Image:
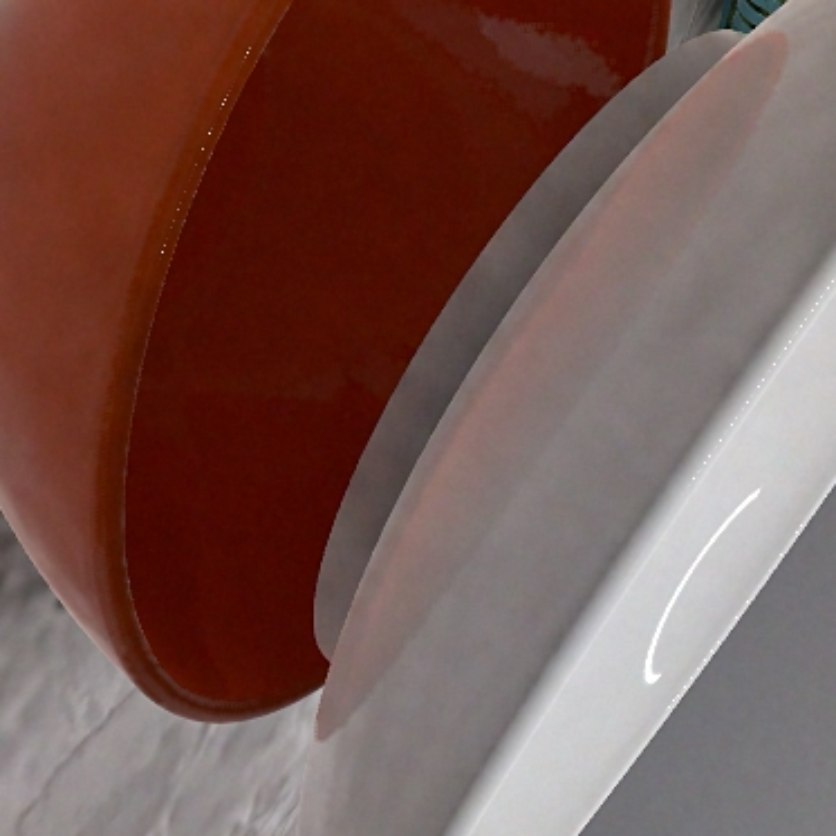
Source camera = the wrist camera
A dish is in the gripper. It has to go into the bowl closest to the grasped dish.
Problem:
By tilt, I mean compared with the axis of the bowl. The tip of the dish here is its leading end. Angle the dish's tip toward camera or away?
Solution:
away
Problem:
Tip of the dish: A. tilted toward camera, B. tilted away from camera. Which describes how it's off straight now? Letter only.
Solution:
A
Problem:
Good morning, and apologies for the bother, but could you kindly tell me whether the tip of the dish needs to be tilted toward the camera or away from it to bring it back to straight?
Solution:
Away
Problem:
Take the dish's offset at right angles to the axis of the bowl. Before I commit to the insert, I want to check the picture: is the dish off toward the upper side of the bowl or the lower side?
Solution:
It's off toward the lower side in the picture.
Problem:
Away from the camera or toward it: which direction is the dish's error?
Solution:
Away from the camera.
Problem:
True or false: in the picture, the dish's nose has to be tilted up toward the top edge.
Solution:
False
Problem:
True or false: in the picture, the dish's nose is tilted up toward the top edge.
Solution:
True
